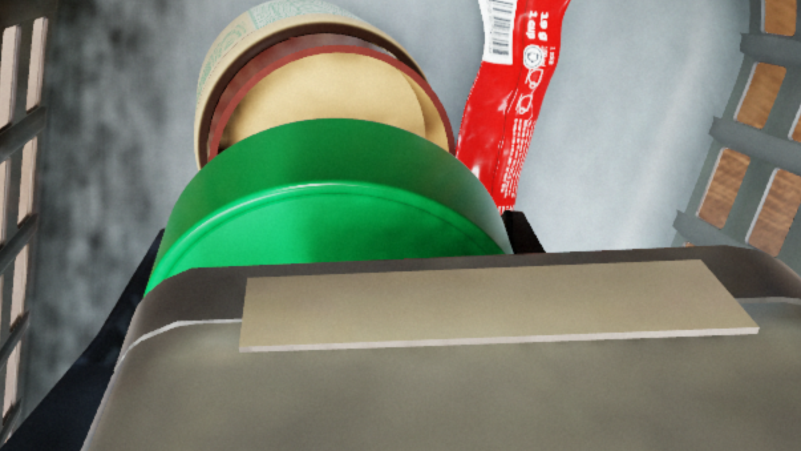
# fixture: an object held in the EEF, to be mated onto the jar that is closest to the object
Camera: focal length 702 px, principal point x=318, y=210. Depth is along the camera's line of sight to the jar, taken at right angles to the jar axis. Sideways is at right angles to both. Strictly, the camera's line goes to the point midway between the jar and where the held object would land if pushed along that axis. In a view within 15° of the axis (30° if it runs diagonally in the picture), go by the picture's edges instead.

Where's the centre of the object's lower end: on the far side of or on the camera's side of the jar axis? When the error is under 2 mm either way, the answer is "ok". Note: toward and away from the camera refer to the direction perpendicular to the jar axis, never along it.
far side
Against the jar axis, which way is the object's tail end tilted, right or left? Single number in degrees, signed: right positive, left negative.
-13
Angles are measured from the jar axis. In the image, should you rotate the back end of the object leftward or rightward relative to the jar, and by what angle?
Rightward, 13°
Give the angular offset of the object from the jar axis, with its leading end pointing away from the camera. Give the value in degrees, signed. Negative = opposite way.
-6
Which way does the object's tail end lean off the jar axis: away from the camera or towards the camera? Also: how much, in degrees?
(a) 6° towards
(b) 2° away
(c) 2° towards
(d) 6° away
d
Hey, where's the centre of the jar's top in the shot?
x=334, y=172
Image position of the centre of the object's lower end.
x=334, y=275
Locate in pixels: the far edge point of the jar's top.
x=378, y=274
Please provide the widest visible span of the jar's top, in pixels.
251
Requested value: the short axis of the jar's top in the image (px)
233
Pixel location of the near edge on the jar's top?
x=284, y=55
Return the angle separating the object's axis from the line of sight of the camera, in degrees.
37
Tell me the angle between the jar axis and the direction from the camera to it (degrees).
21
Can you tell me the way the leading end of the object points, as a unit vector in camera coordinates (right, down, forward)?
[0.02, -0.53, 0.85]
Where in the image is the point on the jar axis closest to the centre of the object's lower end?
x=366, y=232
